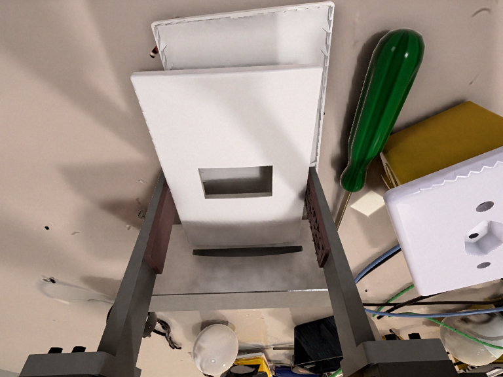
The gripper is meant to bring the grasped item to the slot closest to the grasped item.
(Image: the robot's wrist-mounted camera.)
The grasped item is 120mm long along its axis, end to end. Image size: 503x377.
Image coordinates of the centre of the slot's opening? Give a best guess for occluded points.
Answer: (247, 252)
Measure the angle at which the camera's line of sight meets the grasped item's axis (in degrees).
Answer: 35°
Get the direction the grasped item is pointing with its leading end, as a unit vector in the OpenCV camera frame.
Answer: [0.04, 0.73, 0.68]
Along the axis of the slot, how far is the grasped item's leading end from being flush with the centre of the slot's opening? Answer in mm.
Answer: 8 mm
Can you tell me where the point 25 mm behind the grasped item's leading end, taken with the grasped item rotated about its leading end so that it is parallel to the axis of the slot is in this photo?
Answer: (241, 219)
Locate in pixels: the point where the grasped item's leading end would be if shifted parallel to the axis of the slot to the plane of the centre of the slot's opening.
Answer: (244, 248)
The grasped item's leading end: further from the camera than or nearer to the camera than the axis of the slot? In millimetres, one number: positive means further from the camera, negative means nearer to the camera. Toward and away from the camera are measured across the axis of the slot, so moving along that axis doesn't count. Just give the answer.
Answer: 4
